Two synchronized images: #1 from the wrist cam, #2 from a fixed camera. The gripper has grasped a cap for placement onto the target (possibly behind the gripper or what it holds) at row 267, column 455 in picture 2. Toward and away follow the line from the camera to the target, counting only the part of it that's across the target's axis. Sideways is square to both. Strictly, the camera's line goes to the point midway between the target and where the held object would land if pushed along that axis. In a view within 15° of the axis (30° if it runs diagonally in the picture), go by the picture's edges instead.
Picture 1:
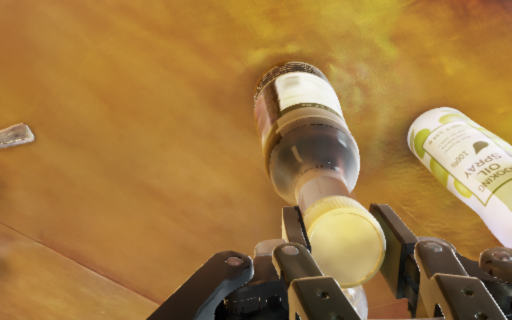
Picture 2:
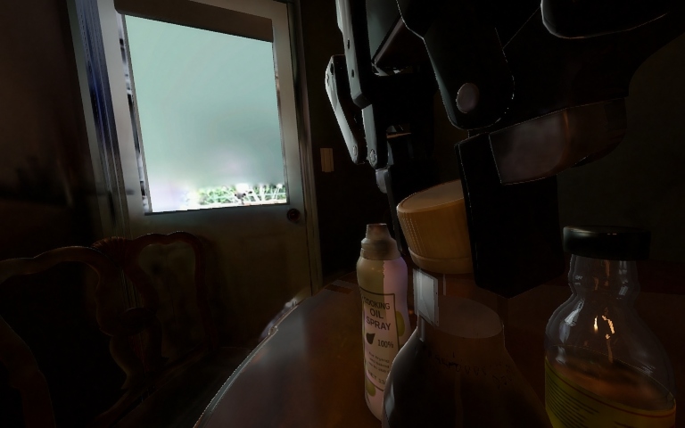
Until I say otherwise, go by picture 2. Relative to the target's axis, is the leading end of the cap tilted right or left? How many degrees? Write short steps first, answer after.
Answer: Leading end at (461, 245)
20 mm back along its center line: (444, 191)
If it were straight, that would be at (459, 187)
The difference has a component of 14.5 px left
At about 3.43 px/mm, that's 14.5 / 3.43 = 4.2 mm
Its tail end leans asin(4.2 / 20) = 12° that way, so its leading end points right
Answer: Right, 12°
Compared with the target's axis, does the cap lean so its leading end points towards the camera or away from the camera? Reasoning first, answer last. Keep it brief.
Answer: If it were straight, the cap would be seen about 77° from end-on
It's seen about 63° from end-on
Its tail end leans 77 - 63 = 14° towards the camera, so its leading end points away from the camera
Answer: Away
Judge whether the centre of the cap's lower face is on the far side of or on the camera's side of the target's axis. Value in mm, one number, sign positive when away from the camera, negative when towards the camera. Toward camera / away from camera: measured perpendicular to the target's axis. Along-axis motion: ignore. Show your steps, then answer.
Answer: Picture 2: leading end at (461, 245), target at (455, 267)
Picture 1: leading end at (335, 233), target at (331, 219)
Let g be the gap along the axis, d the offset away from picture 2's camera, and s the offset to the right in picture 2
s ≈ 1.7 mm
In picture 2 it looks 7.4 mm out along the axis: 0.95 g + 0.32 d = 7.4
In picture 1 it looks 6.4 mm out along the axis: 0.58 g + 0.73 d + 0.37 s = 6.4
Solving: g = 7.0 mm, d = 2.3 mm
Answer: +2.3
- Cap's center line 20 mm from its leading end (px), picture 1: (345, 249)
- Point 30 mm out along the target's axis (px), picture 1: (346, 263)
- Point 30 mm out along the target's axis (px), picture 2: (452, 178)
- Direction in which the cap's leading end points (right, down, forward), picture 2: [0.37, 0.92, 0.17]
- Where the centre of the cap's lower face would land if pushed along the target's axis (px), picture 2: (461, 265)
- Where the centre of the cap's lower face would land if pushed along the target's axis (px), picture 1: (332, 224)
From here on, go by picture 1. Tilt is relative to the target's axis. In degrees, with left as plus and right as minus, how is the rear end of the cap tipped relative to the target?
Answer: -5°
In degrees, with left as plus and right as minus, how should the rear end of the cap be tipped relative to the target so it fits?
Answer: +5°
